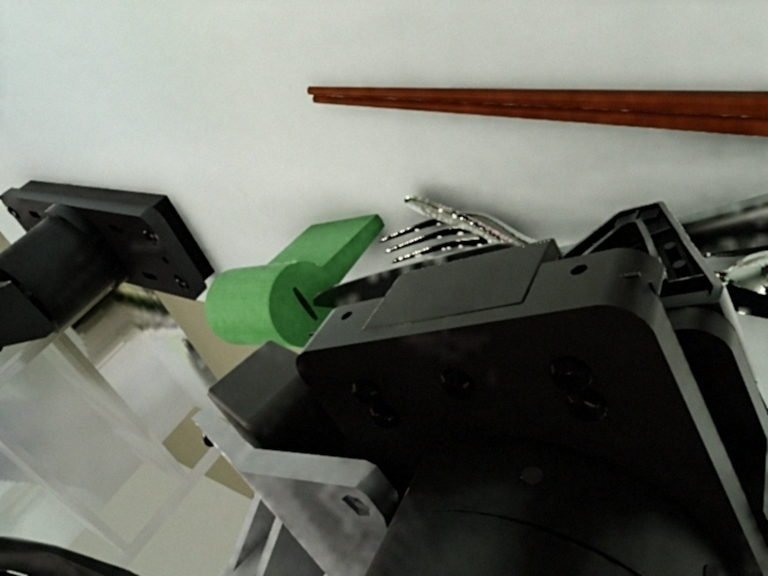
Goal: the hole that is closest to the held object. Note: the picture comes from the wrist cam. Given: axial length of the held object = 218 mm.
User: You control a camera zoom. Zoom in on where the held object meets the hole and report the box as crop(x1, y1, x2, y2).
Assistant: crop(270, 210, 410, 350)
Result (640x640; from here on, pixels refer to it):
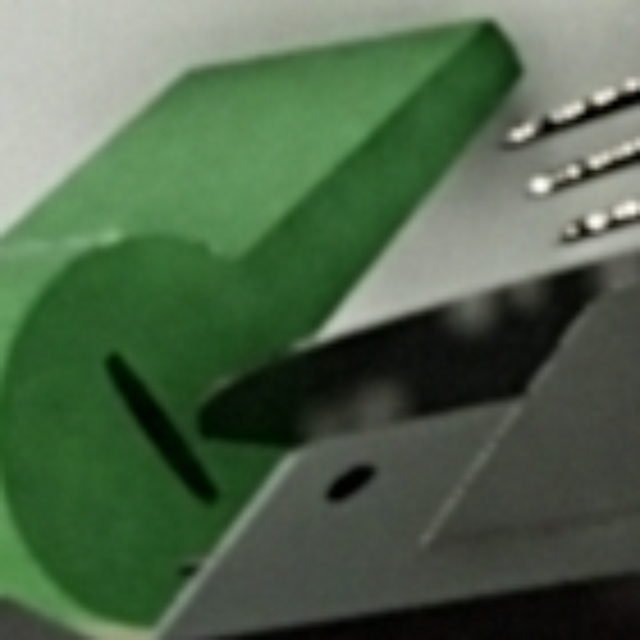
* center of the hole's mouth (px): (161, 431)
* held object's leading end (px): (198, 427)
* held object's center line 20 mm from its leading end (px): (354, 396)
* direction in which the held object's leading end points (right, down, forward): [-0.74, 0.15, 0.65]
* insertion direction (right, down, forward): [-0.68, 0.03, 0.73]
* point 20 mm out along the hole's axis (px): (300, 428)
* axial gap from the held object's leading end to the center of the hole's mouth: 3.0 mm
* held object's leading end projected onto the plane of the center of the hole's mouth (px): (178, 428)
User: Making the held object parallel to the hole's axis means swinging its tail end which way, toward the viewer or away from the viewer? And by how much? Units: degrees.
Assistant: 5.5° toward
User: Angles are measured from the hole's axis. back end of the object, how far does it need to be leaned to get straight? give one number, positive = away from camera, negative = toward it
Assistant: -5.5°
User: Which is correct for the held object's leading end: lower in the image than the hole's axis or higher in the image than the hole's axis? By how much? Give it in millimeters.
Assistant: 0.3 mm higher
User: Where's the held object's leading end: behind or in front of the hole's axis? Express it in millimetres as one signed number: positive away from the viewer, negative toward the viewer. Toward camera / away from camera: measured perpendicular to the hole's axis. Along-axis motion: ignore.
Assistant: 1.9
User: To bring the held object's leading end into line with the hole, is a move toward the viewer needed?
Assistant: yes
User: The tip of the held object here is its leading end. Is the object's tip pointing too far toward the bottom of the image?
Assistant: Yes
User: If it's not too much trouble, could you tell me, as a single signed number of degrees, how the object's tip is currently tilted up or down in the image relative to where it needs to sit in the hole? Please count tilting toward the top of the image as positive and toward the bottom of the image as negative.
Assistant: -6.6°
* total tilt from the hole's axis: 8.6°
